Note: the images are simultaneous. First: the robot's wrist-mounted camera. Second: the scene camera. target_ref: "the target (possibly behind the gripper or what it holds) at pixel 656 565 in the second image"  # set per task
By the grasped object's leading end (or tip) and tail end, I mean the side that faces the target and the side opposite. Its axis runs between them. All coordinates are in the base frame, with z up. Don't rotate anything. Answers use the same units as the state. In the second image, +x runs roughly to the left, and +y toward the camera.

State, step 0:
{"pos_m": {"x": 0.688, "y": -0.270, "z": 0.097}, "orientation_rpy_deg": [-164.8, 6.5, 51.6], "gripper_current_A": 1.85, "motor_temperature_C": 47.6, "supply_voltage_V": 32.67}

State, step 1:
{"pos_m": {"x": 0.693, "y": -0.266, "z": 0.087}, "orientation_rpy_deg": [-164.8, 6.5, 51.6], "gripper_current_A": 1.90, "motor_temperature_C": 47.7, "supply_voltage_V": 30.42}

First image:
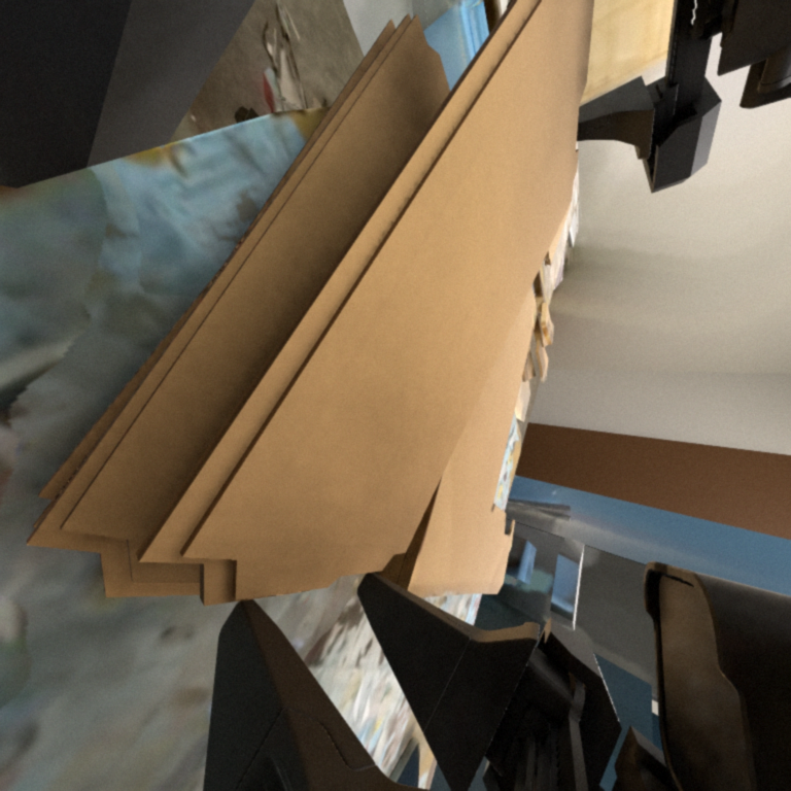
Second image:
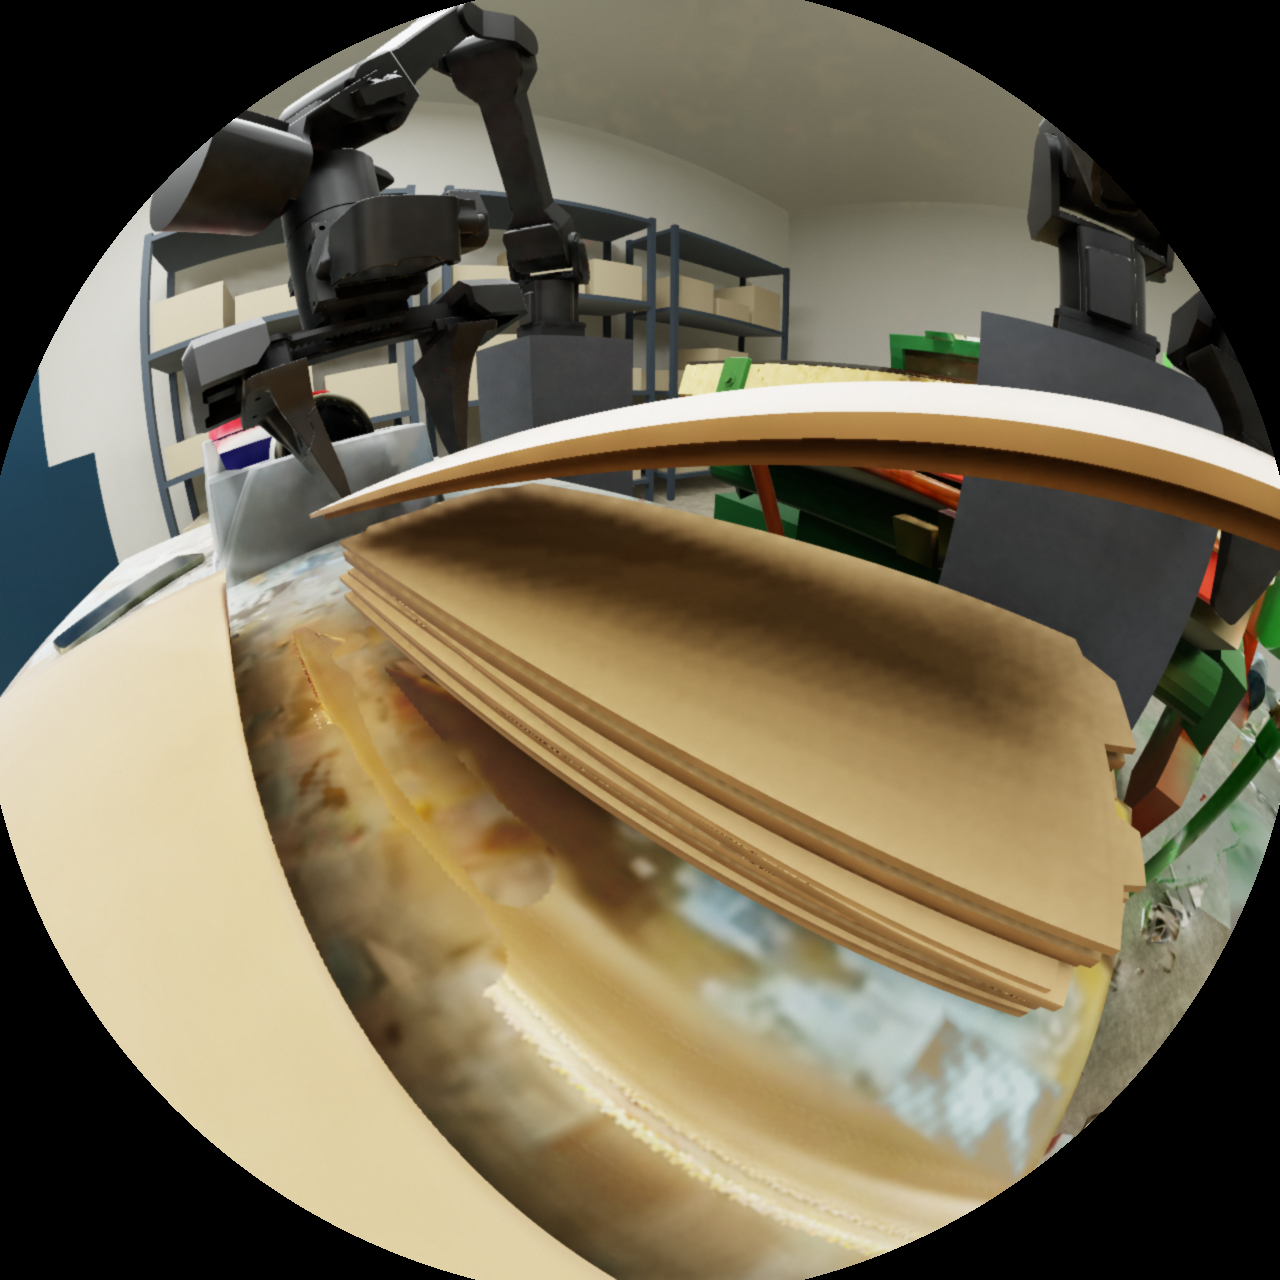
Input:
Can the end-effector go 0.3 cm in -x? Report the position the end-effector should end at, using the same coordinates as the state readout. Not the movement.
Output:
{"x": 0.690, "y": -0.266, "z": 0.087}
